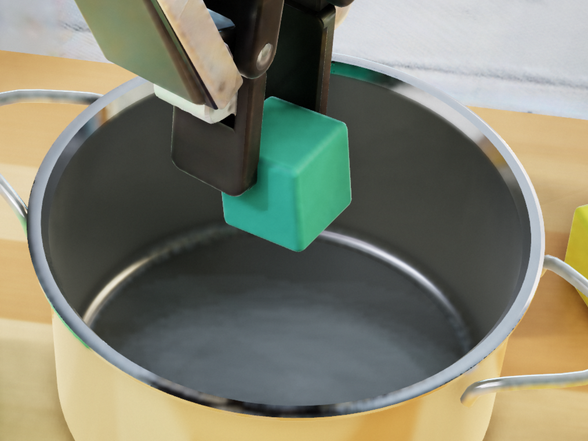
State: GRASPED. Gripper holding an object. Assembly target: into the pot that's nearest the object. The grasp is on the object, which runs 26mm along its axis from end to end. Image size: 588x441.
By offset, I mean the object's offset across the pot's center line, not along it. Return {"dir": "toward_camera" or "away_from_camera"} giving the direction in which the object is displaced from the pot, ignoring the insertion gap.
{"dir": "toward_camera"}

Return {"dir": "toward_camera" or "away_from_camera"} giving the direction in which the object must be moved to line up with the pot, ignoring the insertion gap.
{"dir": "away_from_camera"}

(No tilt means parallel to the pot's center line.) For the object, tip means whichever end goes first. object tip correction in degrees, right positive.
-7

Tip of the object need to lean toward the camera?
No

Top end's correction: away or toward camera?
toward

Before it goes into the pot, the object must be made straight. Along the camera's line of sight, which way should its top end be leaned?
Toward the camera
